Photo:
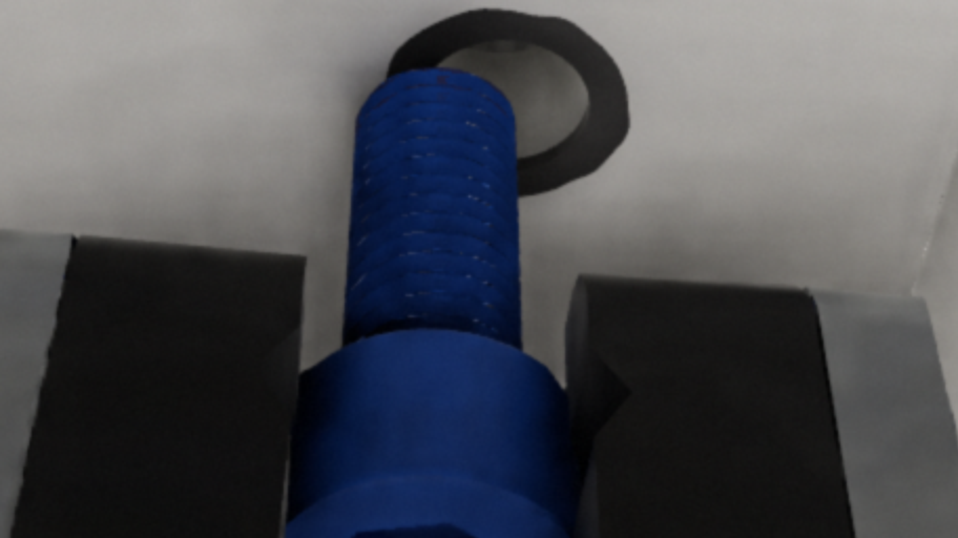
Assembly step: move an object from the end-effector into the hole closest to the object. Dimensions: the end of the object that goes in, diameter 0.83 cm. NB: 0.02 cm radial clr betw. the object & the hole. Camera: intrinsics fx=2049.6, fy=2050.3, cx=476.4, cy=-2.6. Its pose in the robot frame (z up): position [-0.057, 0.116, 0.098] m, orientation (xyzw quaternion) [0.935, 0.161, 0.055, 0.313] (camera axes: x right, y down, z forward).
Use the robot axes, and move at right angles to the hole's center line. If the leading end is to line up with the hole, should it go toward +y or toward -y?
+y
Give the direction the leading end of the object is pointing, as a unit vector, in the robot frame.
[0.00, 0.00, -1.00]
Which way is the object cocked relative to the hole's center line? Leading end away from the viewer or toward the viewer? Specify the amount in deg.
0 deg
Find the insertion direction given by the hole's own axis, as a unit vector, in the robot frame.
[0.00, 0.00, -1.00]
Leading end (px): (436, 122)
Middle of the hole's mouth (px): (504, 107)
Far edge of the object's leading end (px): (436, 183)
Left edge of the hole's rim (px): (418, 107)
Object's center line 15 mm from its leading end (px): (430, 336)
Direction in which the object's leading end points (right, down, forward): [0.00, -0.60, 0.80]
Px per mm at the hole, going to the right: 19.4
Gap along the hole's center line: 1.0 mm
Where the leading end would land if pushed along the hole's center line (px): (436, 109)
